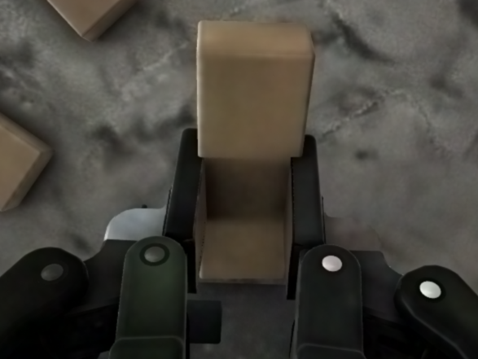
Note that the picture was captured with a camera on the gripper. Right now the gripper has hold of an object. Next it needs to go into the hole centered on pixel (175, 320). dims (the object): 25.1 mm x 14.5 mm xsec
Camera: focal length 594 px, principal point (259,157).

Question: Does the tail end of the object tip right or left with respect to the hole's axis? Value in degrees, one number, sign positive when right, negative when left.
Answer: 0

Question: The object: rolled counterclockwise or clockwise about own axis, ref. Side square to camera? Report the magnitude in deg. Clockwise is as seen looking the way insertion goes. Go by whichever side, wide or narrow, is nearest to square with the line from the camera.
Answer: 4° counterclockwise

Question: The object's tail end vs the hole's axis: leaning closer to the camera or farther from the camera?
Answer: closer

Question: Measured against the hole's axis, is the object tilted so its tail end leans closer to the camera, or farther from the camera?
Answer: closer

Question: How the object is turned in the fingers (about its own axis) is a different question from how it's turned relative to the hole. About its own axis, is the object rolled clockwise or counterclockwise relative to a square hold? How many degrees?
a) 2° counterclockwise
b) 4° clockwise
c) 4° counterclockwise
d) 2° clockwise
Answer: c

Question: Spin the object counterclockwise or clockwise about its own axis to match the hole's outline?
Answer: clockwise

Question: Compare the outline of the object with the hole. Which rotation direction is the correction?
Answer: Clockwise

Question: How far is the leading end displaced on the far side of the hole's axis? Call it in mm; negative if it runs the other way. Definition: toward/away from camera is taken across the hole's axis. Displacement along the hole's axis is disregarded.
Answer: 15.8

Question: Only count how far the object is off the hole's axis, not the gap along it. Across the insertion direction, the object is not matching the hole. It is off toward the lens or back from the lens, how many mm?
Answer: Back from the lens, 15.8 mm.
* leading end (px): (242,260)
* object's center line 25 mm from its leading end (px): (245,201)
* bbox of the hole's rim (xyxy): [124, 298, 222, 344]
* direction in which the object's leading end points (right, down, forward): [-0.06, 0.76, 0.65]
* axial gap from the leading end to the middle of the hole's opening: 7.6 mm
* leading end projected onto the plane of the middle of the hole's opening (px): (241,278)
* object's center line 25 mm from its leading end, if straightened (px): (245,194)
